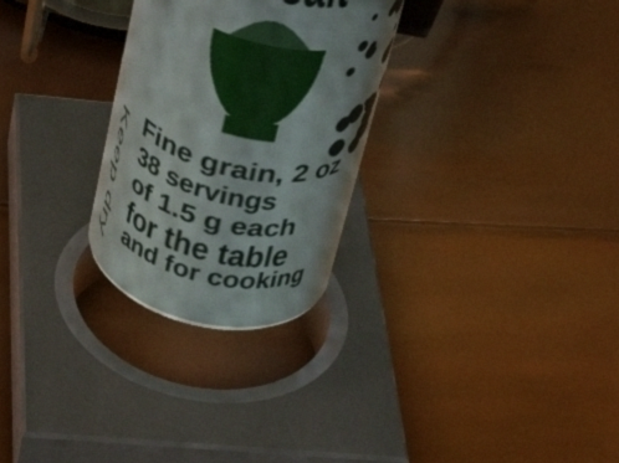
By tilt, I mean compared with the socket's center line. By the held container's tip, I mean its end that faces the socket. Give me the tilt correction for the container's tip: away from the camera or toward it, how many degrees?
Away from the camera, 6°
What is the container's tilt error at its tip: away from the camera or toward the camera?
The tip is off by 6° toward the camera.
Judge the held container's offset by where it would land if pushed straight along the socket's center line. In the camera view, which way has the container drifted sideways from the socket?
To the left
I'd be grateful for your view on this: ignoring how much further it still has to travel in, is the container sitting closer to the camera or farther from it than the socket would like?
closer
